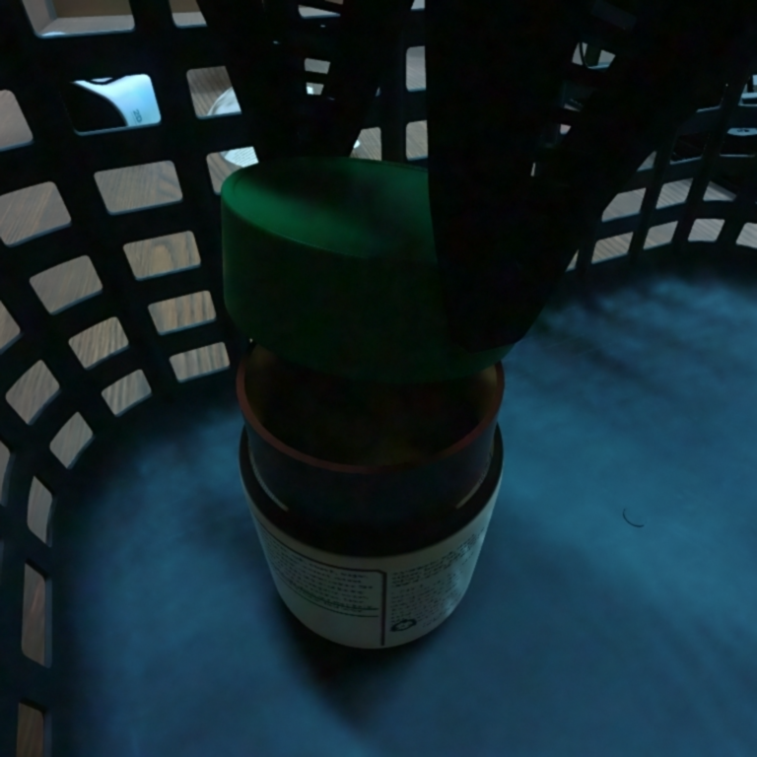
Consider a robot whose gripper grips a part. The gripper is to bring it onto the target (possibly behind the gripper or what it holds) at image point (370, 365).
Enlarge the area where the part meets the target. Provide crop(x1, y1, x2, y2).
crop(170, 170, 610, 610)
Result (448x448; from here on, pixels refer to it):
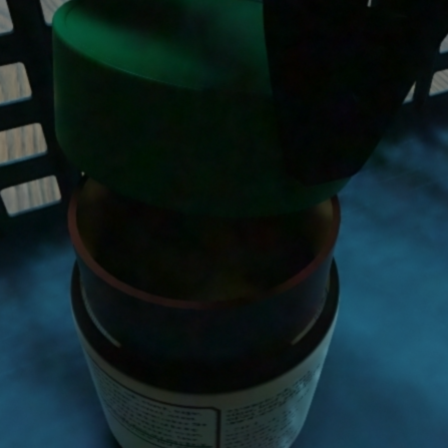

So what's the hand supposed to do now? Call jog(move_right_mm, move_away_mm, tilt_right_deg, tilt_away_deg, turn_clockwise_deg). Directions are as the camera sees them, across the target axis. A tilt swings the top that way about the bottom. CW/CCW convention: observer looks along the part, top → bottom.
jog(-1.0, -15.1, -7, -7, 0)
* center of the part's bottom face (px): (208, 129)
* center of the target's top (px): (204, 199)
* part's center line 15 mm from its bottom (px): (217, 66)
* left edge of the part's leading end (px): (59, 113)
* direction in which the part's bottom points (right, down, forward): [-0.13, 0.80, 0.58]
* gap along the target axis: 8.0 mm
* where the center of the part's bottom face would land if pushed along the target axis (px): (208, 157)
